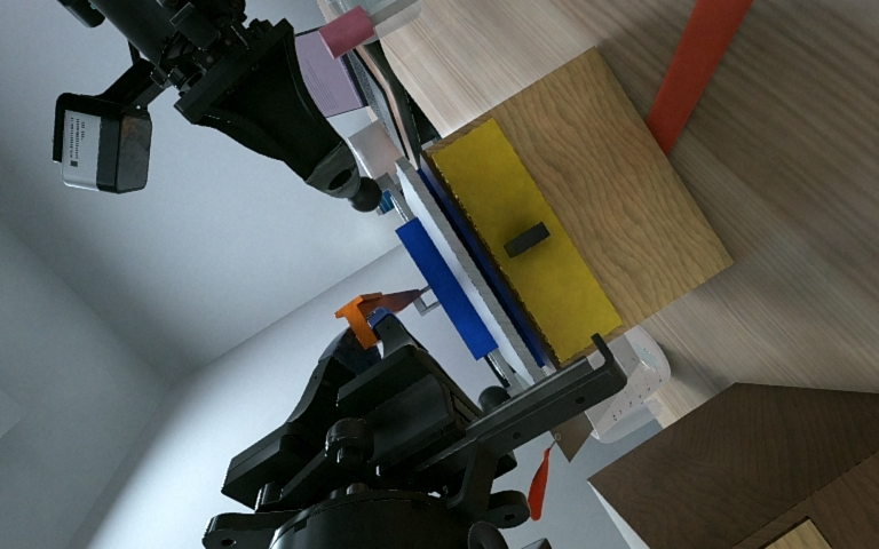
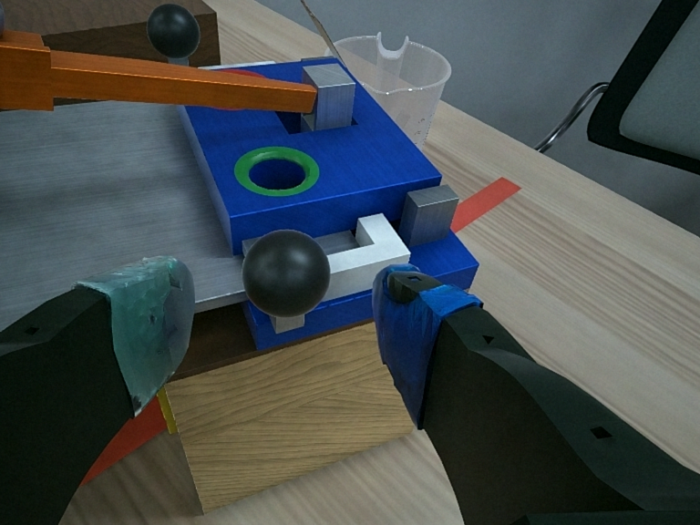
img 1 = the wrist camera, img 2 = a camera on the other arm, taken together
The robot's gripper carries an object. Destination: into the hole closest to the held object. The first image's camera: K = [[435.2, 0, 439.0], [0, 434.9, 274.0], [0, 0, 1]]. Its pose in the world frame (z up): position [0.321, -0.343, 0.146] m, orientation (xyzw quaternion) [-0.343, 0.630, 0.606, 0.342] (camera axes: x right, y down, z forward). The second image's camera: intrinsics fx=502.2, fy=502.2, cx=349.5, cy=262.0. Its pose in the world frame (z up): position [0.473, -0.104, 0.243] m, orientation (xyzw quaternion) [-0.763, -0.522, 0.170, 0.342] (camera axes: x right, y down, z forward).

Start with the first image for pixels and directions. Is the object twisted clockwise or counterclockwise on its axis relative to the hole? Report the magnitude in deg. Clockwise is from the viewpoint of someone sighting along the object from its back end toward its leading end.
1° counterclockwise

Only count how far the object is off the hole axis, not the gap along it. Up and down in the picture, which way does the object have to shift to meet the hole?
Down

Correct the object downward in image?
Yes

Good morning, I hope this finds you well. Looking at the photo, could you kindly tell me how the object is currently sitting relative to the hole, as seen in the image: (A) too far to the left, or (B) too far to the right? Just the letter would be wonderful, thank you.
A

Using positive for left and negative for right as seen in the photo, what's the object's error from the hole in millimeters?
+9.8 mm

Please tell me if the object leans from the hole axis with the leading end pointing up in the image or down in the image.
up

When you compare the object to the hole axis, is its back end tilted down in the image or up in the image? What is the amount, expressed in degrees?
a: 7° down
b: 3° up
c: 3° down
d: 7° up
c

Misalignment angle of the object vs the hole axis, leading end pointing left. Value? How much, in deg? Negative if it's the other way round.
-15
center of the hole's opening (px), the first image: (430, 297)
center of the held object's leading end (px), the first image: (415, 294)
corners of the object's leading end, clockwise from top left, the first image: (409, 294), (418, 288), (422, 294), (413, 301)
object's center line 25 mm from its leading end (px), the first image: (404, 297)
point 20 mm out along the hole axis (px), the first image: (430, 298)
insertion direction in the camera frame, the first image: [-0.02, 0.03, 1.00]
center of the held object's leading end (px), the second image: (312, 99)
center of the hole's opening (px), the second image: (309, 108)
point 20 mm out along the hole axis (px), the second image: (255, 115)
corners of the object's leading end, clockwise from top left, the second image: (311, 84), (318, 91), (312, 113), (306, 106)
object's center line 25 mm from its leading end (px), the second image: (244, 93)
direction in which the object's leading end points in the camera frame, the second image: [0.82, -0.11, 0.56]
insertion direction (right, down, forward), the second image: [0.91, -0.22, 0.34]
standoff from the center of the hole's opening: 1.8 mm
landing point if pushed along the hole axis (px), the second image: (316, 98)
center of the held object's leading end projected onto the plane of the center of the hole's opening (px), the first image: (415, 294)

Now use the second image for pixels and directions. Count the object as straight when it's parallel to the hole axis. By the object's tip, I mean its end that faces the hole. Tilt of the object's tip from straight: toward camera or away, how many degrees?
Away, 12°

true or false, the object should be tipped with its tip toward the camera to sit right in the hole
true
